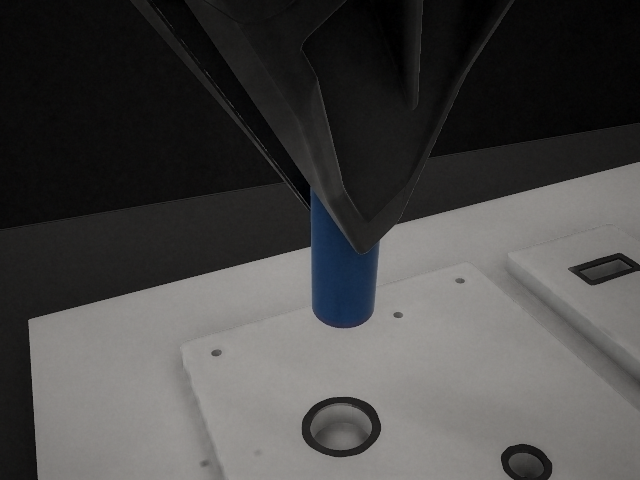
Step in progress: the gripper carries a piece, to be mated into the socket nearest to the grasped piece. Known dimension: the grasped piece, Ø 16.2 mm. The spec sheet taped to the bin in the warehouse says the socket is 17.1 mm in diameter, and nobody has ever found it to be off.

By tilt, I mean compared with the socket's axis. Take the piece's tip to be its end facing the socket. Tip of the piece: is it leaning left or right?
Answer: Left.

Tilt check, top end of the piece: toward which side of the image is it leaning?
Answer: Right

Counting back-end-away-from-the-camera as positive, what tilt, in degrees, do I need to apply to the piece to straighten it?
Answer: 10 degrees

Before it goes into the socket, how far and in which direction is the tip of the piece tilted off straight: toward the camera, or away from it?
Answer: 10° away from the camera

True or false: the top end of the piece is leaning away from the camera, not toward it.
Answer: False

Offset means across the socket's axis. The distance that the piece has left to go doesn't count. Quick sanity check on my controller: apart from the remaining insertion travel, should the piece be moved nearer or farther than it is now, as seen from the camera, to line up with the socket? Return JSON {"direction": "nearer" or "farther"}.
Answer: {"direction": "nearer"}

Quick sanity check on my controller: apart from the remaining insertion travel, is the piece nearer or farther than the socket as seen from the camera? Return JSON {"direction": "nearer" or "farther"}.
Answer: {"direction": "farther"}

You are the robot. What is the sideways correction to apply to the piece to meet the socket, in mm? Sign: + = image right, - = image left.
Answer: -1.7 mm
